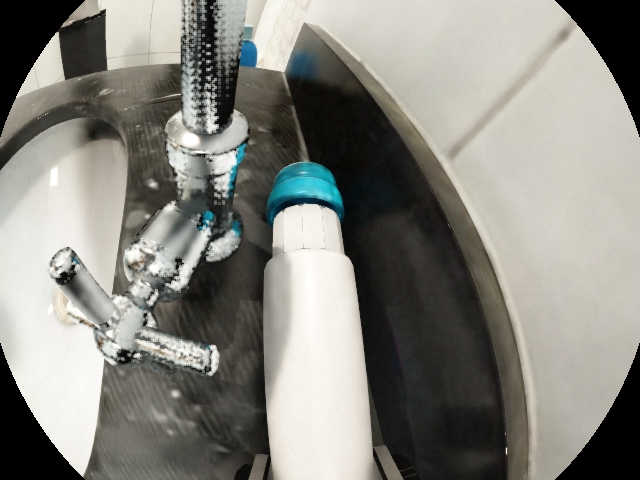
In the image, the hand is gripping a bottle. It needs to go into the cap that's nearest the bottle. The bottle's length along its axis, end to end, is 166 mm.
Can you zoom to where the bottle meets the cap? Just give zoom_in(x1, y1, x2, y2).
zoom_in(110, 160, 430, 480)
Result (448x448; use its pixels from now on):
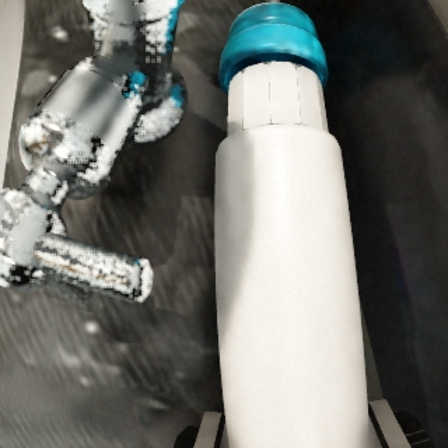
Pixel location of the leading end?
(274, 89)
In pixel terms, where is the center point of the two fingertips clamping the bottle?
(298, 440)
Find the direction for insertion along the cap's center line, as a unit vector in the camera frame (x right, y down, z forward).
[-0.05, -0.87, 0.49]
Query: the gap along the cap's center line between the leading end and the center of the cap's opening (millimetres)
1 mm
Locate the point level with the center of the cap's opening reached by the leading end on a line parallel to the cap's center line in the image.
(274, 86)
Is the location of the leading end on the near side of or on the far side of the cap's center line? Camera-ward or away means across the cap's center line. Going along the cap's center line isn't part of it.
far side
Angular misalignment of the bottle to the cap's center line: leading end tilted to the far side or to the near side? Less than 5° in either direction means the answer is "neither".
neither
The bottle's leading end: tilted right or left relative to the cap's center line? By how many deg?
left, 1°
